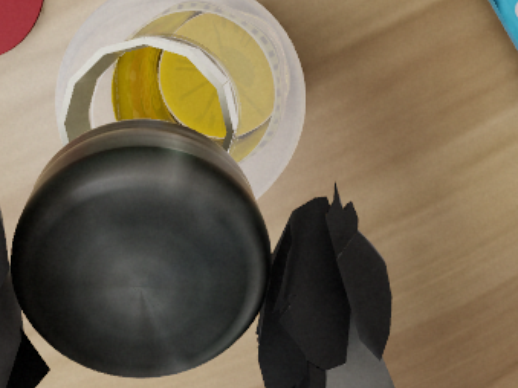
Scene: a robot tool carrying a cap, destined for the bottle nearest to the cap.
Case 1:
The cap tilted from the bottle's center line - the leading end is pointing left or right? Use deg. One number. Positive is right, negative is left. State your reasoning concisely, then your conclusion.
Leading end at (142, 229)
10 mm back along its center line: (141, 255)
If it were straight, that would be at (128, 247)
The difference has a component of 12.2 px right
At about 5.99 px/mm, that's 12.2 / 5.99 = 2.0 mm
Its rear end leans asin(2.0 / 10) = 12° that way, so its leading end points left
Final answer: -12

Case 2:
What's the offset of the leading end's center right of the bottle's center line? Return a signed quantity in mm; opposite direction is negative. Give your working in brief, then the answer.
Leading end at (142, 229), bottle at (142, 127)
Gap along the axis ≈ 13.4 mm
Pushed straight on, it lands at (156, 208)
Its miss has a component of 14.8 px right
Scale that way ≈ 4.93 px/mm
Offset = 14.8 / 4.93 = 3.0 mm
Final answer: 3.0

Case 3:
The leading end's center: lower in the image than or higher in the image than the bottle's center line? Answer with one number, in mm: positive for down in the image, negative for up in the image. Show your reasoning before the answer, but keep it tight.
Leading end at (142, 229), bottle at (142, 127)
Gap along the axis ≈ 13.4 mm
Pushed straight on, it lands at (156, 208)
Its miss has a component of 80.3 px down in the image
Scale that way ≈ 4.9 px/mm
Offset = 80.3 / 4.9 = 16.4 mm
Final answer: 16.4

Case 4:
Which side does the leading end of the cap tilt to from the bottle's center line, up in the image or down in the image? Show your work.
Leading end at (142, 229)
10 mm back along its center line: (141, 255)
If it were straight, that would be at (128, 247)
The difference has a component of 7.4 px down in the image
At about 5.66 px/mm, that's 7.4 / 5.66 = 1.3 mm
Its rear end leans asin(1.3 / 10) = 7° that way, so its leading end points up in the image
Final answer: up

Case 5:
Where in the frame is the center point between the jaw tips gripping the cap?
(147, 208)

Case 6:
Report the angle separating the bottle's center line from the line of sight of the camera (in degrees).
15 deg

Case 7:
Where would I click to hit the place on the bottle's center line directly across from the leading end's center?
(126, 138)
